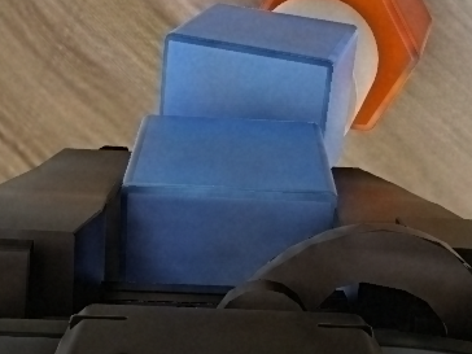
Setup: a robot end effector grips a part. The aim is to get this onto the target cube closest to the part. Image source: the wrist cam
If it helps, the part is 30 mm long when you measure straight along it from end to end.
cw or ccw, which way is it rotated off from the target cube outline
ccw
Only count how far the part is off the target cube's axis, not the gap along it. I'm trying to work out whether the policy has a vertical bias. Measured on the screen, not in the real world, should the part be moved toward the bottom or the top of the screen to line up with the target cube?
Top
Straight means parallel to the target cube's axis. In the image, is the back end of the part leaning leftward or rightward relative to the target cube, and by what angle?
Rightward, 15°
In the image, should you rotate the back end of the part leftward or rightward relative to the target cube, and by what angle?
Leftward, 15°
